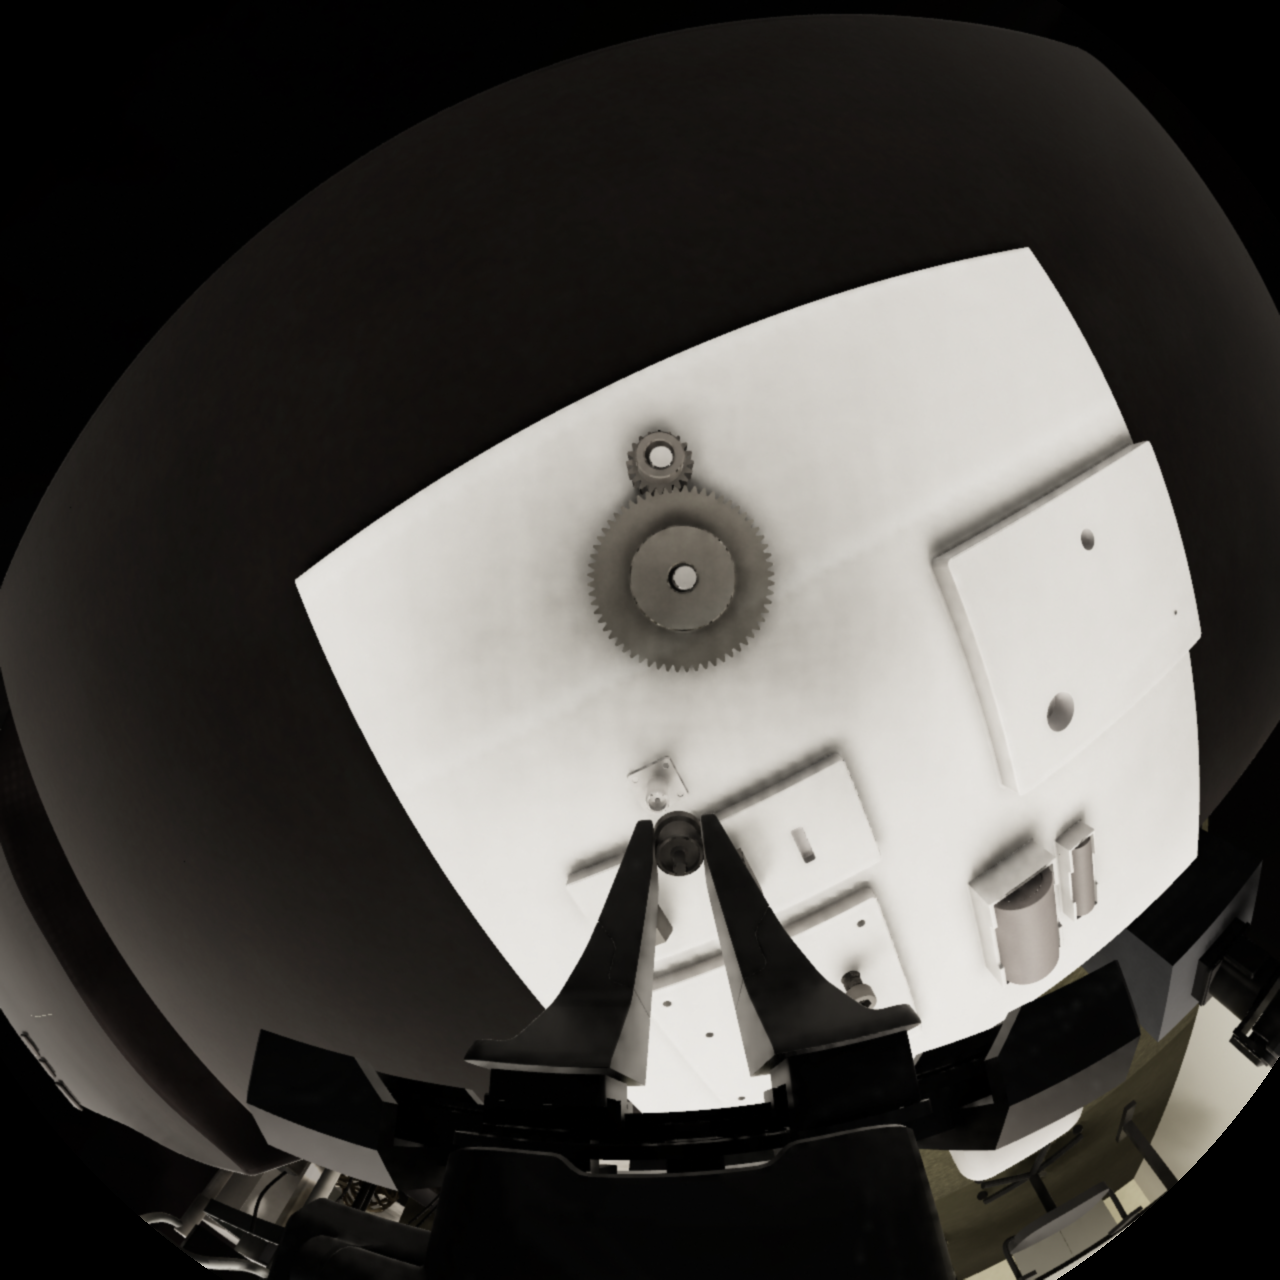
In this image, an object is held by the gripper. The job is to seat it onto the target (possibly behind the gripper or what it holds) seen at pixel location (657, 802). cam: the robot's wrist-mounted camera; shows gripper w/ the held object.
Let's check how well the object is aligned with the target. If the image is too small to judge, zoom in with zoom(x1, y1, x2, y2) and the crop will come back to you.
zoom(590, 780, 720, 910)
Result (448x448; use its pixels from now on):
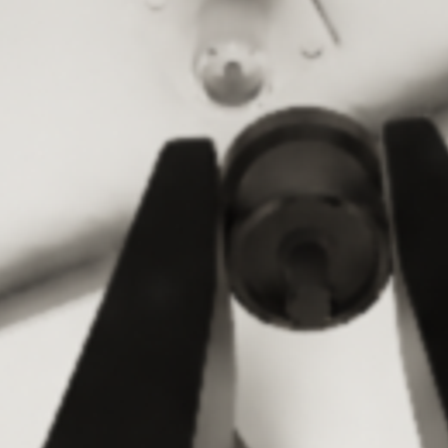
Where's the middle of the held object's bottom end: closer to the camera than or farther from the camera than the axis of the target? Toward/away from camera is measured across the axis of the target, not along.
Closer
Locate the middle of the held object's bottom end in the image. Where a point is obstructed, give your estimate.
[303, 179]
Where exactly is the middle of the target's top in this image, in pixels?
[232, 78]
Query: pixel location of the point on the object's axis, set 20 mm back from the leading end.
[310, 294]
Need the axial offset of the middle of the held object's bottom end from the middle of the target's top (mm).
24.6 mm
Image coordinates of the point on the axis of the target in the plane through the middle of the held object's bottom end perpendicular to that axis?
[230, 187]
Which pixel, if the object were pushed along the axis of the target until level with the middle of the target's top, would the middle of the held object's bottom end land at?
[296, 71]
